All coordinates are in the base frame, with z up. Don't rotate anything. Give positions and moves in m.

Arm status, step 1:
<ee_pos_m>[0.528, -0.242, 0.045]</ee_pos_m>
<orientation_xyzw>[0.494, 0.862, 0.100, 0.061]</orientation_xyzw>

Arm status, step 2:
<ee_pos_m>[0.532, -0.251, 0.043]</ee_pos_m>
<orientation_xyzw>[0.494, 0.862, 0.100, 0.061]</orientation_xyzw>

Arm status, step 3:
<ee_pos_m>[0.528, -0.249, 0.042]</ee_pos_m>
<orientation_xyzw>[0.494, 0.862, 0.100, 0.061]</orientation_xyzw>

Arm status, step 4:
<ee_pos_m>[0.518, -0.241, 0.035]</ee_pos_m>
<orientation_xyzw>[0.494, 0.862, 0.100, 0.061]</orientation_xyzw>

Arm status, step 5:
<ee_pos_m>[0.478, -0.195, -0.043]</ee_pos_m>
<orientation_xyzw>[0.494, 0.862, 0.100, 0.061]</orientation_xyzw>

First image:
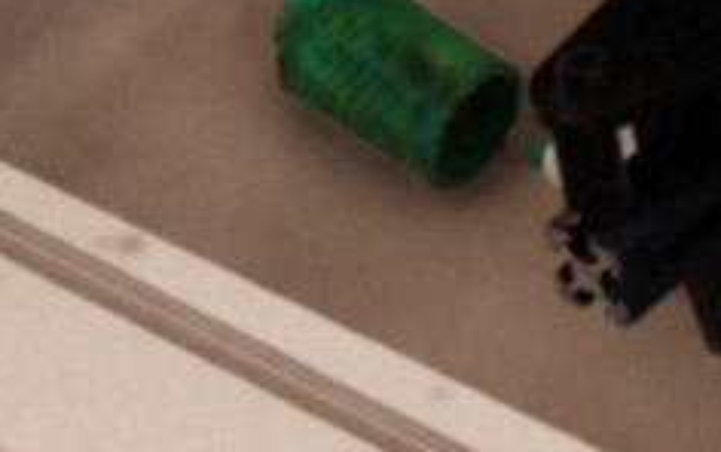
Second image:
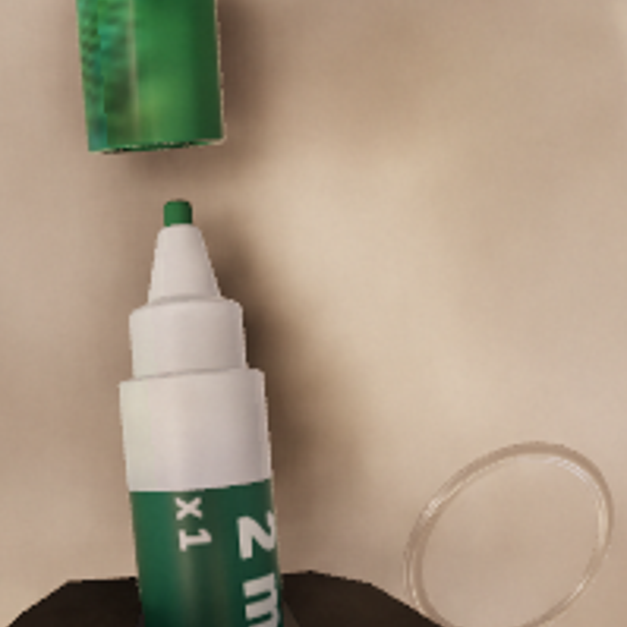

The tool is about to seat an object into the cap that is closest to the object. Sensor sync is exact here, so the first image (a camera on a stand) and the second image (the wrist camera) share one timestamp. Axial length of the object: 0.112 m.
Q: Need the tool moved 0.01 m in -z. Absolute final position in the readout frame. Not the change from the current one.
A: [0.478, -0.195, -0.053]
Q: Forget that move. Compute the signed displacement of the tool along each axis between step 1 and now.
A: [-0.050, 0.047, -0.088]
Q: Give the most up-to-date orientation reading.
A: [0.494, 0.862, 0.100, 0.061]
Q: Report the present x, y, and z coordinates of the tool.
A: [0.478, -0.195, -0.043]
